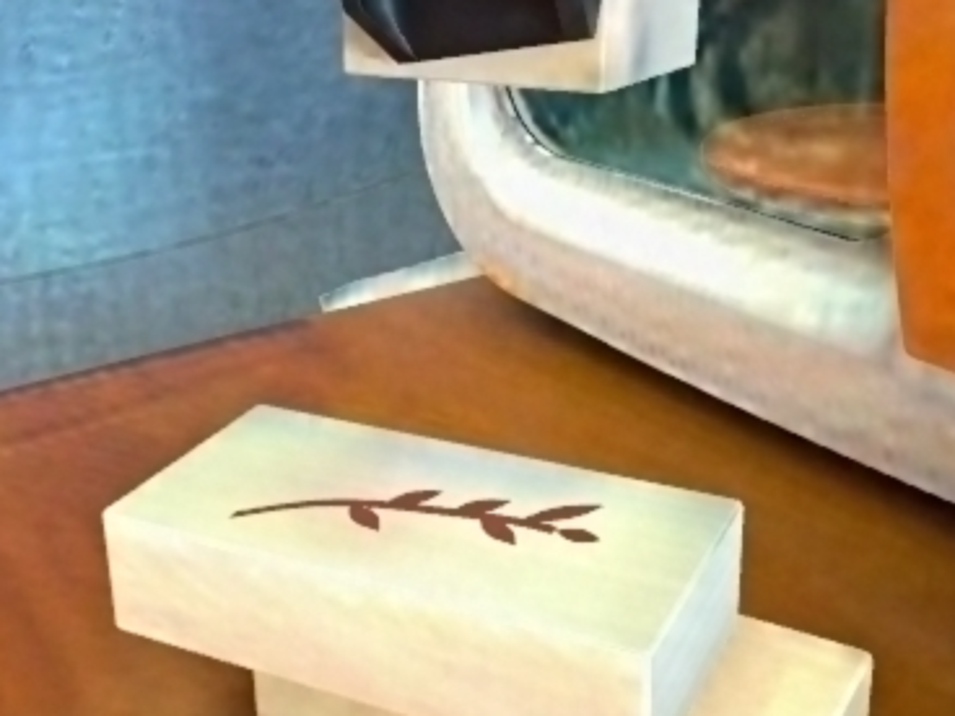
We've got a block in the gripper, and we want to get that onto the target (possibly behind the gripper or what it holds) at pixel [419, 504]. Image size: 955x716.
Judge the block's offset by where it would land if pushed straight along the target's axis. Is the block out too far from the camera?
Yes

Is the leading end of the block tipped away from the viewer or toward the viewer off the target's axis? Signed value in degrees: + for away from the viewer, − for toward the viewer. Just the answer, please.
-4

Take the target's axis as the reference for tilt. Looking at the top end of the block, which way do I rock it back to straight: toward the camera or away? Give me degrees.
Toward the camera, 4°

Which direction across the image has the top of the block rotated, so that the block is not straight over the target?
Right

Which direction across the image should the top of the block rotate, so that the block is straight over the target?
Left

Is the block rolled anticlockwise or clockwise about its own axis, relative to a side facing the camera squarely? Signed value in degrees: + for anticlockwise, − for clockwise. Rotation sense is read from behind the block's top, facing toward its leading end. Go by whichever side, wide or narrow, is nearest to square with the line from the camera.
-25

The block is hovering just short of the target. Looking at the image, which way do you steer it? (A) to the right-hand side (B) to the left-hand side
B

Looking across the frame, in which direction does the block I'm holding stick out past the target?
To the right.
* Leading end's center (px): (524, 69)
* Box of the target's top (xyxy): [96, 400, 747, 656]
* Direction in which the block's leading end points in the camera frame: [0.00, 0.96, 0.28]
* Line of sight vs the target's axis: 61°
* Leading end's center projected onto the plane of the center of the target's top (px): (526, 407)
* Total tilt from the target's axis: 4°
